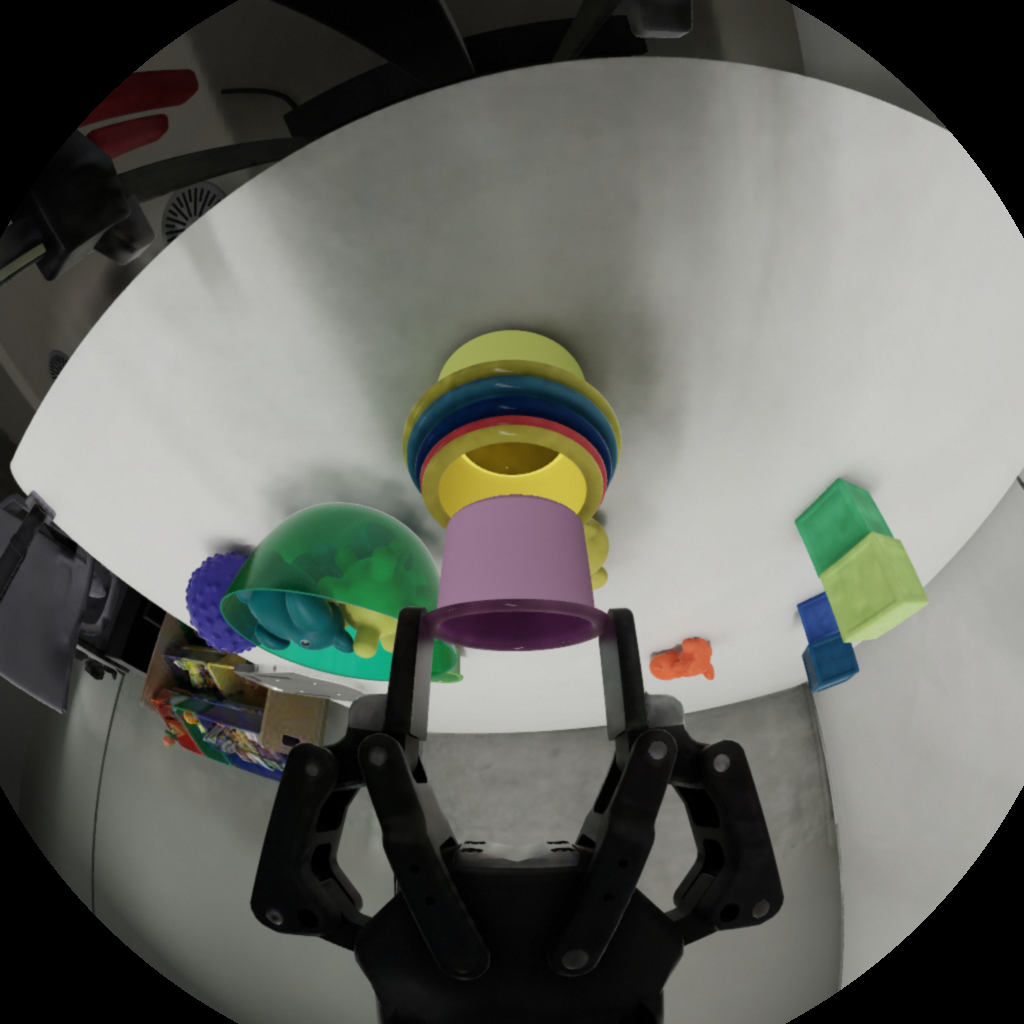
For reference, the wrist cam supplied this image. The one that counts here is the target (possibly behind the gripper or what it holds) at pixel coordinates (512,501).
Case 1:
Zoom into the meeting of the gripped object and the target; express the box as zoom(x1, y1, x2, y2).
zoom(330, 370, 680, 720)
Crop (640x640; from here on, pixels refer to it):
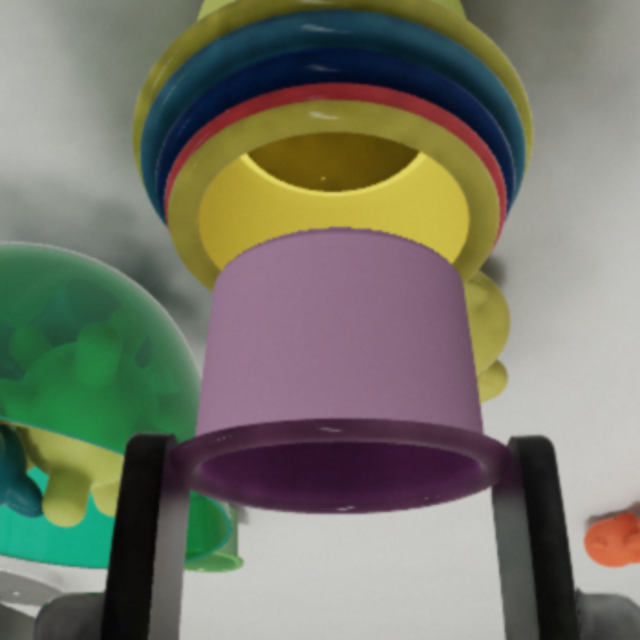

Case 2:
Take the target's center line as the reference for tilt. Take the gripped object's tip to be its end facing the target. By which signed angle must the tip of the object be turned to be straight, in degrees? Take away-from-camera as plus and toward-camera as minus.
+8°

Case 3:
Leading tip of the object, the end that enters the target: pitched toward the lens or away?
Toward the lens

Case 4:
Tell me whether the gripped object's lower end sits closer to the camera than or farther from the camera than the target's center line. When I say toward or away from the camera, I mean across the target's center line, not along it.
Farther

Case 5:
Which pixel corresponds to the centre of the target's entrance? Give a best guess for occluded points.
(333, 239)

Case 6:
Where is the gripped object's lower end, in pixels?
(338, 288)

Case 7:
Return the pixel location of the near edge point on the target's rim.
(332, 133)

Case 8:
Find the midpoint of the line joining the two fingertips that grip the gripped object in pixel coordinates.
(339, 437)

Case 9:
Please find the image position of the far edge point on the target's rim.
(334, 319)

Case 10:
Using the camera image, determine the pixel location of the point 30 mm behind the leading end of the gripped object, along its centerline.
(339, 437)

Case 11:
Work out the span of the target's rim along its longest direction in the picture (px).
279 px

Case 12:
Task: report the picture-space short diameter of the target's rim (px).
184 px

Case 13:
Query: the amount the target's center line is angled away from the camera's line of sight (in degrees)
49°

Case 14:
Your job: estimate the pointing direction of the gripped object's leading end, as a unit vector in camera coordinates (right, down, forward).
[0.00, -0.86, 0.51]

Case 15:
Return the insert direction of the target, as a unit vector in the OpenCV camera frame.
[0.00, -0.78, 0.63]

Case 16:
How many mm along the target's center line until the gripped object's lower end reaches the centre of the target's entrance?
8.6 mm

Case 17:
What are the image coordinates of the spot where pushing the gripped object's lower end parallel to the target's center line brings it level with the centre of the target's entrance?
(338, 253)

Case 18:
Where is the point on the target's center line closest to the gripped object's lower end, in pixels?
(334, 274)
